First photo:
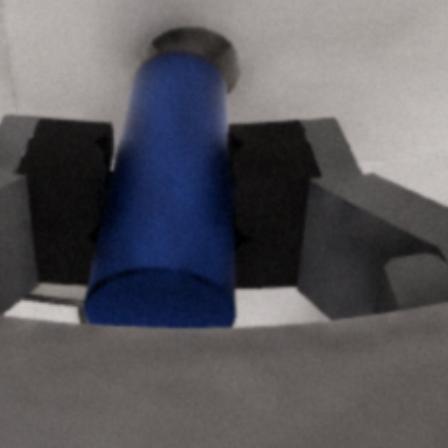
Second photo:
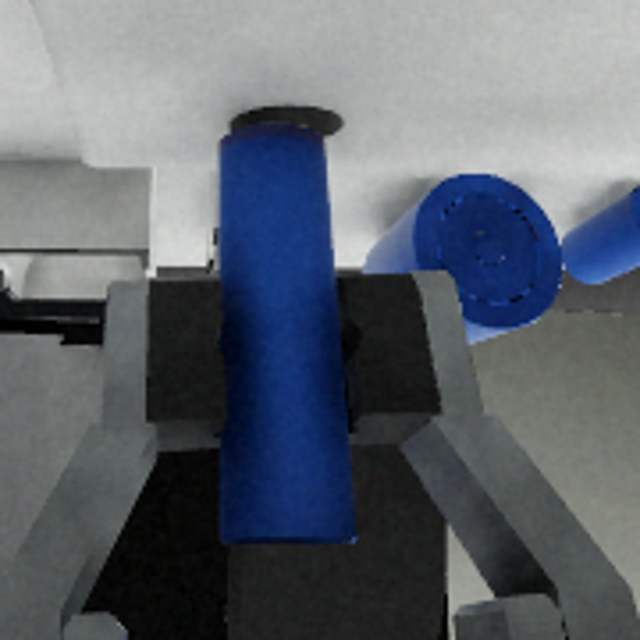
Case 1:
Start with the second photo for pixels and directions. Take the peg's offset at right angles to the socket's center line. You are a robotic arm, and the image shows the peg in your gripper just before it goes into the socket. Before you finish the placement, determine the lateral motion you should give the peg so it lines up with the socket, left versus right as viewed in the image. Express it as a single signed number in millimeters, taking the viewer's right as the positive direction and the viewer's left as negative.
+2.3 mm

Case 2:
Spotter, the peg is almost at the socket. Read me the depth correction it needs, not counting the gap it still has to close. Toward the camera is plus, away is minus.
+3.0 mm

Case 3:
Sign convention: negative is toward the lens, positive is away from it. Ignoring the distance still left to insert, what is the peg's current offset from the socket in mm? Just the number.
3.0

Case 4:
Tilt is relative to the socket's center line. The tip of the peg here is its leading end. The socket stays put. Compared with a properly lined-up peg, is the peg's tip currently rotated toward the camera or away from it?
The tip is rotated 5° away from the camera.

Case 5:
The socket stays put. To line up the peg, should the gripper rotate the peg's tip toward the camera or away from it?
Rotate the tip 5° toward the camera.

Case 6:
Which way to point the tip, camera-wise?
Toward the camera.
